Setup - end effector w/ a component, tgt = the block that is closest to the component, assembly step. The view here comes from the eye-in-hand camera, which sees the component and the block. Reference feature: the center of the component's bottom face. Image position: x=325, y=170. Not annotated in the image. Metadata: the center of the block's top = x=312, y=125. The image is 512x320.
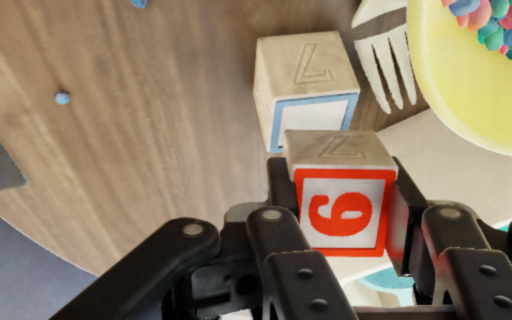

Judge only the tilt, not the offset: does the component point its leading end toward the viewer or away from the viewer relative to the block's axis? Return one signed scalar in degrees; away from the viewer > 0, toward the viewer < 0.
34

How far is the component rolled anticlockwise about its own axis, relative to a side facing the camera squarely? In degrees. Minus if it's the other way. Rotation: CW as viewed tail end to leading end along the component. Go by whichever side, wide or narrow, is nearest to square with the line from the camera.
-22

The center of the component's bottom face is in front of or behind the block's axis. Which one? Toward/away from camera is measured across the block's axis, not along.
behind

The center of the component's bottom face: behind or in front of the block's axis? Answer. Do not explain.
behind

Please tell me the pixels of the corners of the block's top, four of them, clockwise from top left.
x=275, y=102, x=360, y=93, x=343, y=144, x=268, y=154

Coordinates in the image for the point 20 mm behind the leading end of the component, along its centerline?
x=335, y=198

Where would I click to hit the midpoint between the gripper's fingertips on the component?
x=329, y=181

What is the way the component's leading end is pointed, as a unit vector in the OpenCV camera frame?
[-0.03, -0.40, 0.92]

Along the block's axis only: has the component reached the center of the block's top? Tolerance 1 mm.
no

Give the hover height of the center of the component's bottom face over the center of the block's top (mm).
16.1

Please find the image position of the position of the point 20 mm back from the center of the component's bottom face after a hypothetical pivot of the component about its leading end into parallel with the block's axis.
x=342, y=222

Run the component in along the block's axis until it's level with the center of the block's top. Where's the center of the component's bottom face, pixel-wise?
x=313, y=133

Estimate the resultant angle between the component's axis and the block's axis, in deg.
34
